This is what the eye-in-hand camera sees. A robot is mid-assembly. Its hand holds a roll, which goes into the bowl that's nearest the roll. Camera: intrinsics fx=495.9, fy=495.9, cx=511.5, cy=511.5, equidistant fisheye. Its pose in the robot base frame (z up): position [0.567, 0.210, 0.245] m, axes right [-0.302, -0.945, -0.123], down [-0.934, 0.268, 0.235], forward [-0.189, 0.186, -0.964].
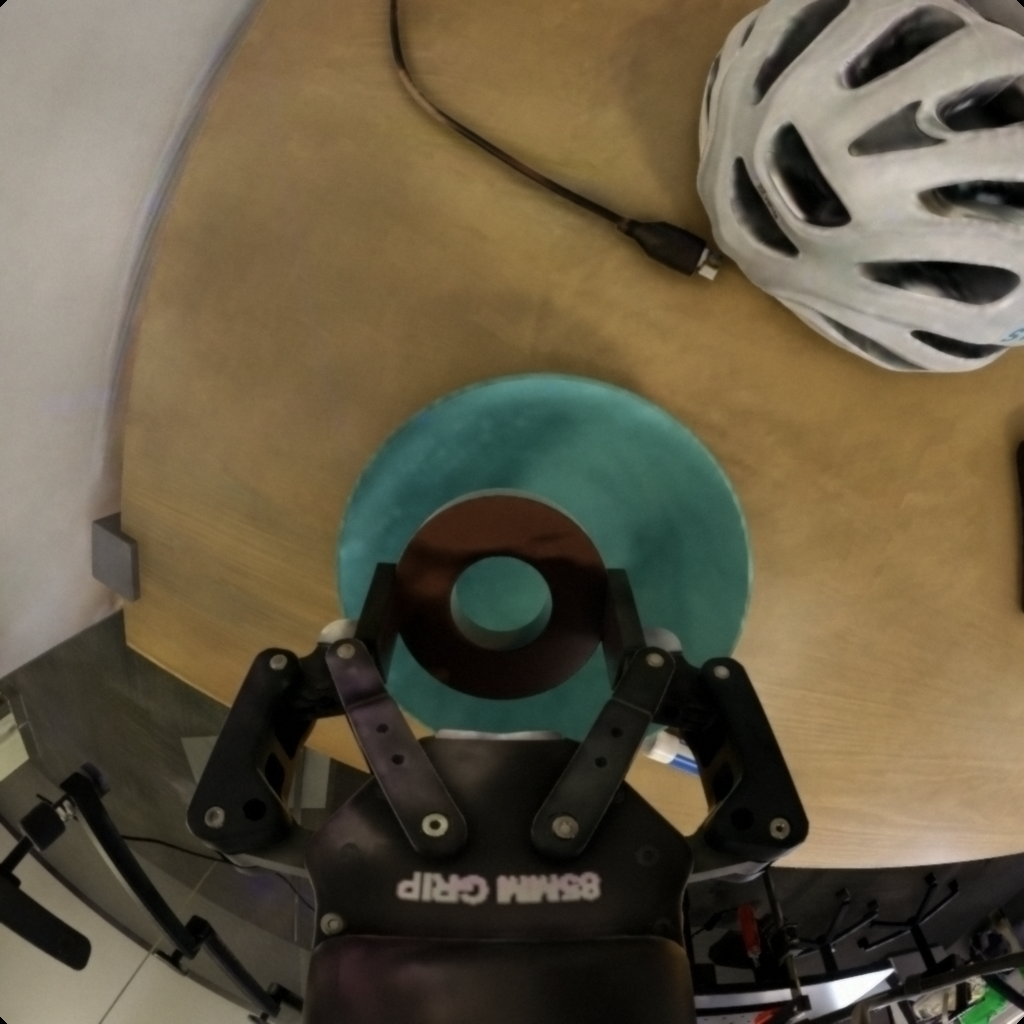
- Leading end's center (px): (501, 588)
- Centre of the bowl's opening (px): (538, 599)
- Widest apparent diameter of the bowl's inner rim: 408 px
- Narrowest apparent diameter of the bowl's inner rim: 379 px
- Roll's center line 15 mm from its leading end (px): (501, 602)
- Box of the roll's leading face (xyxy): [402, 488, 601, 675]
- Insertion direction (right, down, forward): [0.12, -0.23, 0.96]
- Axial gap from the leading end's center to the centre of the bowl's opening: 8.1 mm
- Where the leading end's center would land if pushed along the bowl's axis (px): (504, 580)
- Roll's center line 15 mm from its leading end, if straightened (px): (495, 604)
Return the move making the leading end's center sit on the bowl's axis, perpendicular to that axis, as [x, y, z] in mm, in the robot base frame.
[-11.0, -10.2, 0.0]
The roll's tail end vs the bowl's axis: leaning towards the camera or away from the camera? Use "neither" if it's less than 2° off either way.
Towards
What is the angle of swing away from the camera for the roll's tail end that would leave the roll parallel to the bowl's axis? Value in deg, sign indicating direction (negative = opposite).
+5.1
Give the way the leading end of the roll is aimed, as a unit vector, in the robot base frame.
[-0.02, 0.14, -0.99]
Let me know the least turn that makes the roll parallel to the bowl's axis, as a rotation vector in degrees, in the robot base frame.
[-8, -1, 0]
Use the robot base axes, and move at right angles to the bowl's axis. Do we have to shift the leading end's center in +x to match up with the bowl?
No
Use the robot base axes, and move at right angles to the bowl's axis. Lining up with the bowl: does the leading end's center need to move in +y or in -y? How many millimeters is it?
-y, 10.2 mm
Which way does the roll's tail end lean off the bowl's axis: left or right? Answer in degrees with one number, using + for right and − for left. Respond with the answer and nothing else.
+6.4
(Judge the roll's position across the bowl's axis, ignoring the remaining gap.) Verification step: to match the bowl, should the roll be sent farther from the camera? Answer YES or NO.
YES
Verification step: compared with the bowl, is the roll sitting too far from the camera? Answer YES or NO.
NO
